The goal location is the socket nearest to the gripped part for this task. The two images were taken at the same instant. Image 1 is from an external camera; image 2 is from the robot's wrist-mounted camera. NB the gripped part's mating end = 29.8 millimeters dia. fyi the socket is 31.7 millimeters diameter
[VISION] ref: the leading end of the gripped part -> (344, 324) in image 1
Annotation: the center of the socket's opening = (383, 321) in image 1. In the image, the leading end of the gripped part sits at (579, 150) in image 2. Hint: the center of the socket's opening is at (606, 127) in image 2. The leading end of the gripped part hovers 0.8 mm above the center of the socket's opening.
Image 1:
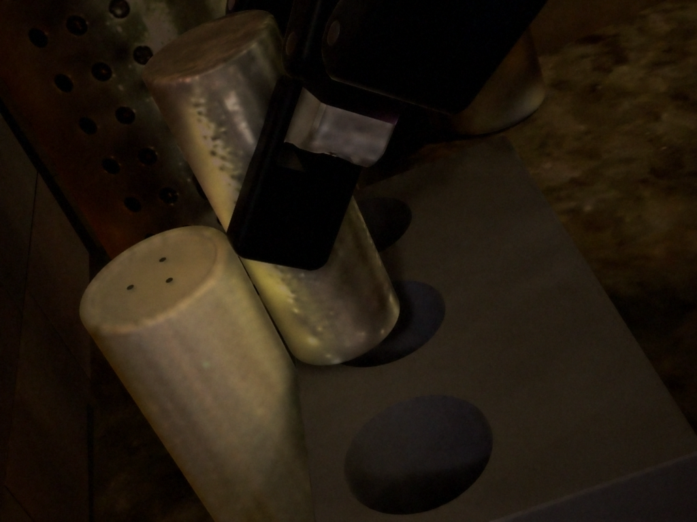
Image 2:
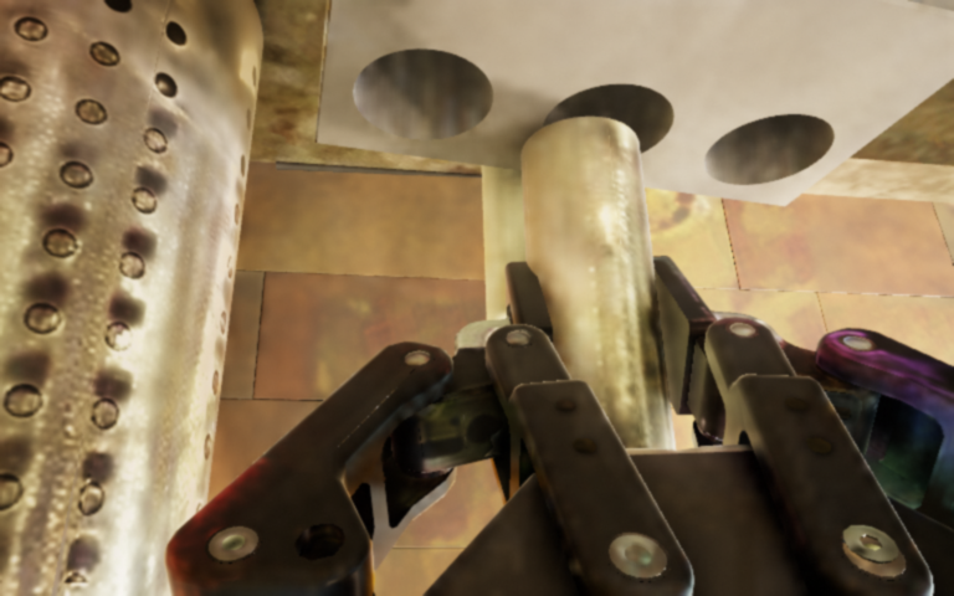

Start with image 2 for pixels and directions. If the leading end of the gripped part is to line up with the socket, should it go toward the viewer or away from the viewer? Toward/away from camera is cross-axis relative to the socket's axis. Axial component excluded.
toward
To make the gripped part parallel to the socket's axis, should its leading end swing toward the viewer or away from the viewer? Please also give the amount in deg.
1 degree away
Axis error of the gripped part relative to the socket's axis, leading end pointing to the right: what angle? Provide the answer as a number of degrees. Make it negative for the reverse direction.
0
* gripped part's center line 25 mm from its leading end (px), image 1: (306, 246)
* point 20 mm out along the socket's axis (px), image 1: (356, 258)
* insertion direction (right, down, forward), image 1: [0.33, 0.78, 0.53]
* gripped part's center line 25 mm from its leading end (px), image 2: (586, 238)
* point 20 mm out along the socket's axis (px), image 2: (615, 198)
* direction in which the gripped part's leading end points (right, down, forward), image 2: [-0.02, -0.93, 0.37]
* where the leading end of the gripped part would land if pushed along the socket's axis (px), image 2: (578, 147)
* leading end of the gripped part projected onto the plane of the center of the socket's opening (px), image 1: (345, 326)
